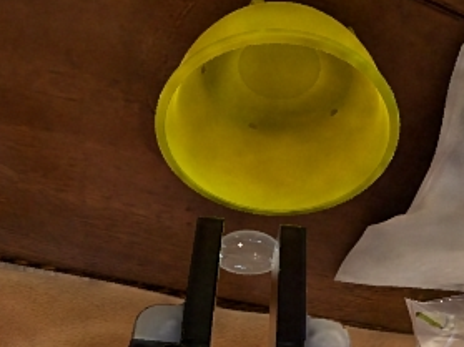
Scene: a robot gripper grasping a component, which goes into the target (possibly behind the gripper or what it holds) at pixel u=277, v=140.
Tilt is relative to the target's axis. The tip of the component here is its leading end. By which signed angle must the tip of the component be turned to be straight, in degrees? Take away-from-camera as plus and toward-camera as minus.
+8°
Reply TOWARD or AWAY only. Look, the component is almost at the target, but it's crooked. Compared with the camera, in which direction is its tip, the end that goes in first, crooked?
TOWARD
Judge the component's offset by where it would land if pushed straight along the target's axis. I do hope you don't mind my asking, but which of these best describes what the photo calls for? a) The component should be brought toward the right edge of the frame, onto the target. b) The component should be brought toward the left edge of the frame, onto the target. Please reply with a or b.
a
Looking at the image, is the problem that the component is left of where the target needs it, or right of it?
It's left of it.
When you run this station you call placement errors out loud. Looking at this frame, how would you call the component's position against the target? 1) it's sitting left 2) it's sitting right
1
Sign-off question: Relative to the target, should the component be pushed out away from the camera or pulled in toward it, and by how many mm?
In toward the camera, 34 mm
